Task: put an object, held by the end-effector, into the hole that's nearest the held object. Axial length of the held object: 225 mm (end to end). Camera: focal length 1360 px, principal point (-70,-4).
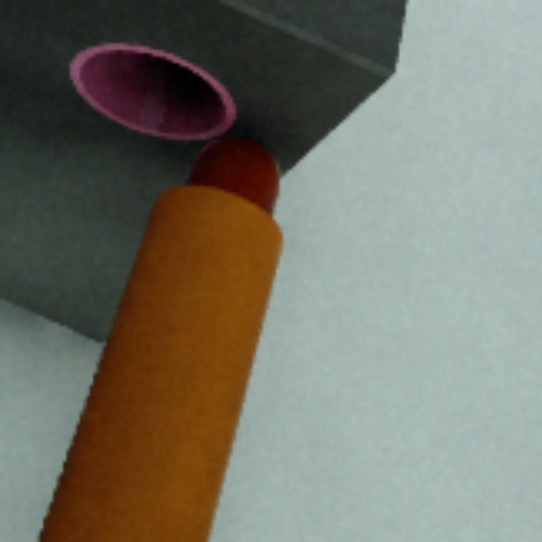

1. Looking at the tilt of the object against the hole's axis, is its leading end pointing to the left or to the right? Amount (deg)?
Right, 3°
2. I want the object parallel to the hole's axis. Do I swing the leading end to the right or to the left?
Left
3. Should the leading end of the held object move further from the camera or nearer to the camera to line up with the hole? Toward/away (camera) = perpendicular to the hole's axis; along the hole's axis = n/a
Nearer
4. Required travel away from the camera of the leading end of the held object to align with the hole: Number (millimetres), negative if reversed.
-3.5
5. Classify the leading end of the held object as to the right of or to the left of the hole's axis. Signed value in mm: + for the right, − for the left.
8.3
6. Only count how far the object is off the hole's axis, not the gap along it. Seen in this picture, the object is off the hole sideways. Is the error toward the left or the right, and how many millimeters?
Toward the right, 8.3 mm
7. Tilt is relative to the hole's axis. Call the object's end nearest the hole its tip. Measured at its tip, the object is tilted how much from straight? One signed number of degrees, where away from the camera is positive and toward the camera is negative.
+8°
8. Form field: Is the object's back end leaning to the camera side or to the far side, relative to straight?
The back end leans 8° to the camera side.
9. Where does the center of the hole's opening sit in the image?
(151,93)
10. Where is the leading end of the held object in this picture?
(243,155)
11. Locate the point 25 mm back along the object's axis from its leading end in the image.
(163,412)
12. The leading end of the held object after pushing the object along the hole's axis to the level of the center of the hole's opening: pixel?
(245,145)
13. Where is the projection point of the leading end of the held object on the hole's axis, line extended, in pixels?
(148,103)
